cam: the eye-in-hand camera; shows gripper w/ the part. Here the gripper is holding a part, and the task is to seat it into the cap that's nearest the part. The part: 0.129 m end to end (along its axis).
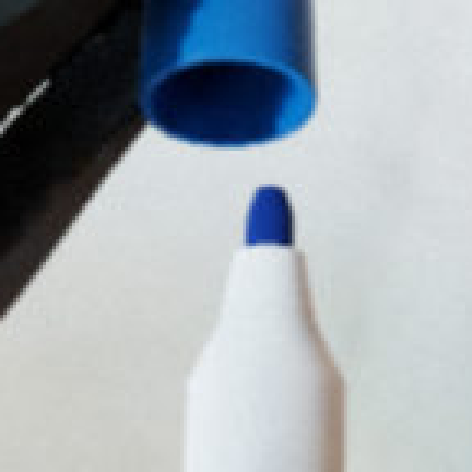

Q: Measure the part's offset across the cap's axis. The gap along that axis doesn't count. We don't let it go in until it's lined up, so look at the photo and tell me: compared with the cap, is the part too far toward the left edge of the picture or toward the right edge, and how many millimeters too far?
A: Toward the right edge, 3.6 mm
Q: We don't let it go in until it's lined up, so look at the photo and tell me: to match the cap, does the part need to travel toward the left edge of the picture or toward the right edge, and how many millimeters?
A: Toward the left edge, 3.6 mm
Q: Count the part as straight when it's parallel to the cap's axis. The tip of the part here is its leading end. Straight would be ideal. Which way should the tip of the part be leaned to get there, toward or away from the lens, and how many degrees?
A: Away from the lens, 7°
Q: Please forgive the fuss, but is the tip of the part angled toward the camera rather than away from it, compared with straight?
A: Yes
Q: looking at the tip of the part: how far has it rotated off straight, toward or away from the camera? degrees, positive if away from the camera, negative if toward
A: -7°
